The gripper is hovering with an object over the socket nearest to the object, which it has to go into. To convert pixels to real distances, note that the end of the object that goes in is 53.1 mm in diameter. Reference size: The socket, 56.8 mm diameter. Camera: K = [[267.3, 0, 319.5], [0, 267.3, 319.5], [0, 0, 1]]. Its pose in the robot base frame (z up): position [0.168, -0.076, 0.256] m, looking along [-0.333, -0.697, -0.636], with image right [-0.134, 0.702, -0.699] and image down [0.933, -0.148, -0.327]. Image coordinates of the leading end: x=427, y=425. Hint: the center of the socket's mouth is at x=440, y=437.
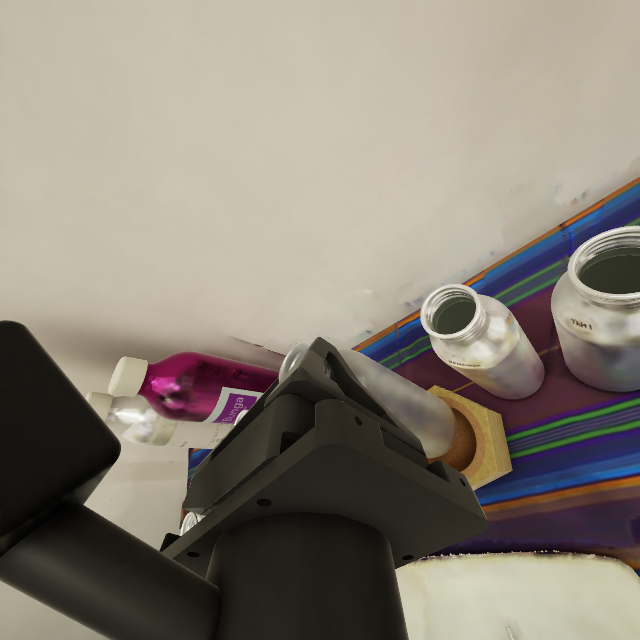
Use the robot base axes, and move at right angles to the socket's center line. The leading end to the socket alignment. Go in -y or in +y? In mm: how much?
7.5 mm +y
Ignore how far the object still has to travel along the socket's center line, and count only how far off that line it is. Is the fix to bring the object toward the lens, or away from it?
Toward the lens, 7.5 mm.
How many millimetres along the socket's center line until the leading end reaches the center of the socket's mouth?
9.3 mm
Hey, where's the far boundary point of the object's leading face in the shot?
x=402, y=422
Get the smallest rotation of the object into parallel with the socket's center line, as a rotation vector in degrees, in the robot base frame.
[-5, 7, 0]
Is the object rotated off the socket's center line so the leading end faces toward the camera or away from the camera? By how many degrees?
5° toward
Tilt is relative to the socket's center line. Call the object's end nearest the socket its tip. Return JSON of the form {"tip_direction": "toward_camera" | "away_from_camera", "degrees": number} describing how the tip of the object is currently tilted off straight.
{"tip_direction": "toward_camera", "degrees": 5}
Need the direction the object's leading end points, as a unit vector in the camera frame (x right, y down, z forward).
[0.74, 0.43, 0.52]
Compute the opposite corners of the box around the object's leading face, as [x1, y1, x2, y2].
[402, 396, 457, 458]
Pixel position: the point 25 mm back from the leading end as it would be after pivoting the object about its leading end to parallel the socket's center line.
x=414, y=423
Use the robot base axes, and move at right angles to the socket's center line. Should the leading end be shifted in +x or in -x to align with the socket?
+x
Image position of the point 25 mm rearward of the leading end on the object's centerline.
x=412, y=419
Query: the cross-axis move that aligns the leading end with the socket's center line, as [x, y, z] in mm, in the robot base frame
[7.9, 7.5, 0.0]
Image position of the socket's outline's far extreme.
x=410, y=432
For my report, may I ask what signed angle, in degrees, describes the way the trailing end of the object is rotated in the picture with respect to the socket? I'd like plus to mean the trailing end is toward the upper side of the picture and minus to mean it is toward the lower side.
+7°
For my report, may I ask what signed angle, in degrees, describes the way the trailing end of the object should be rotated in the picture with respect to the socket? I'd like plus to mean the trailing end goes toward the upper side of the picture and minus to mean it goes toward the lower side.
-7°
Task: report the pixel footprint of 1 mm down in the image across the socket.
1.2
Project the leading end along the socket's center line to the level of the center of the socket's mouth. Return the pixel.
x=432, y=426
